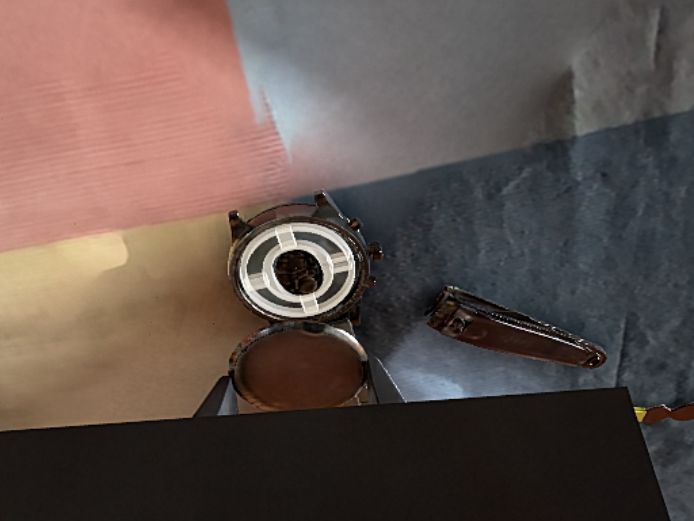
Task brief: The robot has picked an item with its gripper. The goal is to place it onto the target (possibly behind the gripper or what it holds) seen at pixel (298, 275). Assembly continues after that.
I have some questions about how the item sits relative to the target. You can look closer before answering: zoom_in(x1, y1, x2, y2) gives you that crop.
zoom_in(120, 110, 470, 460)
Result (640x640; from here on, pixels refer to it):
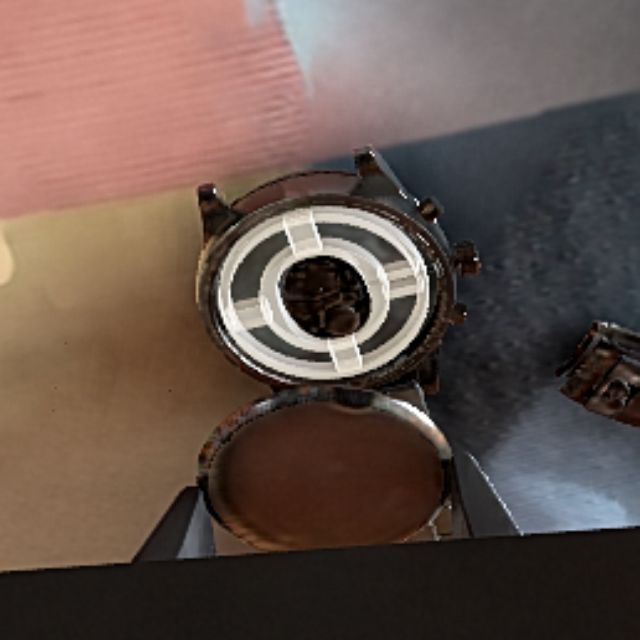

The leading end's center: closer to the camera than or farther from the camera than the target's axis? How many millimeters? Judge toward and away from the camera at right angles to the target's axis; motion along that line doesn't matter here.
farther, 10.3 mm

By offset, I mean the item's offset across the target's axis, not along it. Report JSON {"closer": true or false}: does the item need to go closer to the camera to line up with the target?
{"closer": true}

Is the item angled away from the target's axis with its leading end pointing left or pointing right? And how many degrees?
right, 0.9 degrees

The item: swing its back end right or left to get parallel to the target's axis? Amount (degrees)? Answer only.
right, 0.9 degrees
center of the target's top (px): [325, 302]
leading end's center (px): [326, 474]
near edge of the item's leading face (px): [325, 381]
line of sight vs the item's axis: 48.5 degrees
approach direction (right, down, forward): [-0.08, -0.59, 0.80]
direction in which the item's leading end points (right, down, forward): [-0.07, -0.61, 0.79]
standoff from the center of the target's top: 29.5 mm
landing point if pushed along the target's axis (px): [324, 348]
